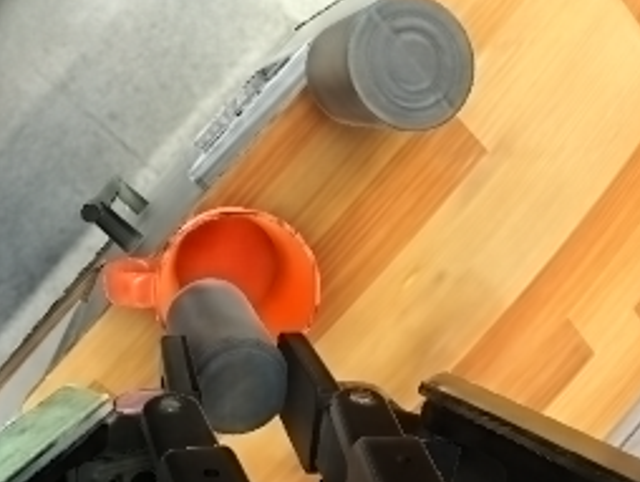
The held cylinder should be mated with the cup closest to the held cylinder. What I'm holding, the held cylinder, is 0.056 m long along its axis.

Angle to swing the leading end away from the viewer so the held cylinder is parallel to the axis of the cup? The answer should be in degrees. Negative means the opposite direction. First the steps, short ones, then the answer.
If it were straight, the held cylinder would be seen about 19° from end-on
It's seen about 21° from end-on
Its rear end leans 21 - 19 = 2° away from the viewer, so its leading end points toward the viewer
=> 2
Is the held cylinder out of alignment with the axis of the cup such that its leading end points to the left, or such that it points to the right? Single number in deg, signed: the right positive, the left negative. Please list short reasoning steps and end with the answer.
Leading end at (208, 319)
50 mm back along its center line: (236, 385)
If it were straight, that would be at (221, 380)
The difference has a component of 13.1 px to the right
At about 3.92 px/mm, that's 13.1 / 3.92 = 3.3 mm
Its rear end leans asin(3.3 / 50) = 4° that way, so its leading end points to the left
=> -4
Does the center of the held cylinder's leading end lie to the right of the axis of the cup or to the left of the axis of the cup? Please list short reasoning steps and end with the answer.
Leading end at (208, 319), cup at (238, 293)
Gap along the axis ≈ 11.8 mm
Pushed straight in, it lands at (206, 308)
Its miss has a component of 35.0 px to the left
Scale that way ≈ 2.9 px/mm
Offset = 35.0 / 2.9 = 12.1 mm
=> Left
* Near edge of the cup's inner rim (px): (215, 218)
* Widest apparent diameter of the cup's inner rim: 157 px
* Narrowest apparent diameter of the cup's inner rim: 150 px
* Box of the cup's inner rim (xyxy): [159, 215, 314, 366]
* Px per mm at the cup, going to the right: 2.9
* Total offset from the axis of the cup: 12.2 mm
